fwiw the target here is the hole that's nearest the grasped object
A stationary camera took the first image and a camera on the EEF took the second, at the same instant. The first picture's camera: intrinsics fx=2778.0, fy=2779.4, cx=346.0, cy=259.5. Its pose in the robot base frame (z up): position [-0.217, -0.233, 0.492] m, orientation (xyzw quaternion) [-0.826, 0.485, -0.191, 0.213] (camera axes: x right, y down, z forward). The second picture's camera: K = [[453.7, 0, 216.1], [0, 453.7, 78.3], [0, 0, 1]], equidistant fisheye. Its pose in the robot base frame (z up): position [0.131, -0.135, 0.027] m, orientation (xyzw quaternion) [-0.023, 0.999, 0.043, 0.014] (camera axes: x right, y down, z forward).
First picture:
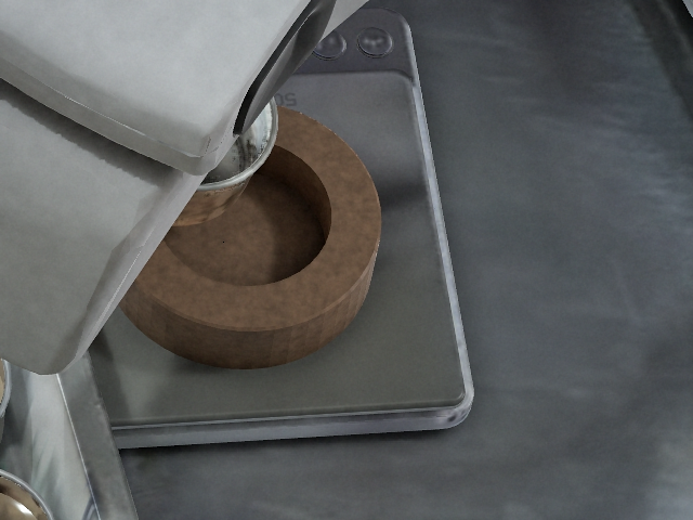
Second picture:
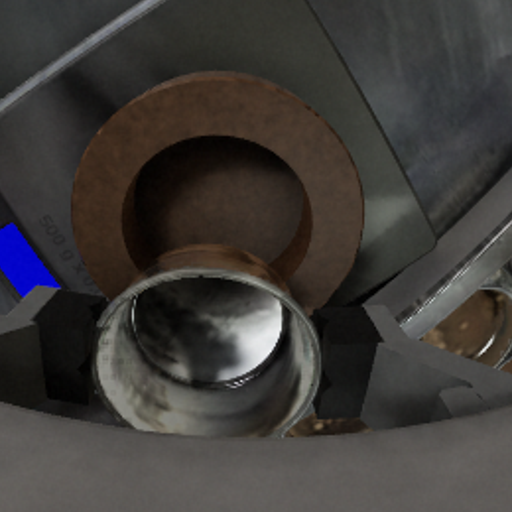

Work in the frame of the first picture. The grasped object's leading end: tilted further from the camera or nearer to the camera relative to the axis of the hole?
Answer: Further
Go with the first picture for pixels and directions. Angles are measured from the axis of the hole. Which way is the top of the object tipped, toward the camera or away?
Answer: toward
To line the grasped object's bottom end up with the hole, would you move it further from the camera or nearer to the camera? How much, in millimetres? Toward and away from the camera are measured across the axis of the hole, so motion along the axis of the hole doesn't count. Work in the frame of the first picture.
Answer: Nearer, 9.0 mm
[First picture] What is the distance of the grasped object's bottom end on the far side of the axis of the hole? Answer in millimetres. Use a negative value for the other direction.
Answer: 9.0
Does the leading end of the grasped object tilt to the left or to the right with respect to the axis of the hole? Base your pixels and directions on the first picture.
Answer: Left
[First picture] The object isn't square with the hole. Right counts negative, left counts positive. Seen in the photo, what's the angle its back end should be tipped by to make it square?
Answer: 9°
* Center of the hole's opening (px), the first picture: [243, 210]
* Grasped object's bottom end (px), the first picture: [169, 157]
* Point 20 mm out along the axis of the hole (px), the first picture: [250, 164]
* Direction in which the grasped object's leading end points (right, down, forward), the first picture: [-0.25, 0.45, 0.86]
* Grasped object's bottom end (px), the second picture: [208, 321]
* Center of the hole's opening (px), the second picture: [216, 228]
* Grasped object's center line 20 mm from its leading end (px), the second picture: [205, 364]
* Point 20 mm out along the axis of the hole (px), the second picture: [212, 272]
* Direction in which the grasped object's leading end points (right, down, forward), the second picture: [0.01, 0.09, 1.00]
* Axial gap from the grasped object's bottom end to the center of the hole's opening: 5.8 mm
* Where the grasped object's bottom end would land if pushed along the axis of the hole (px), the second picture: [209, 307]
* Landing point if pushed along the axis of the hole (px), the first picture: [168, 171]
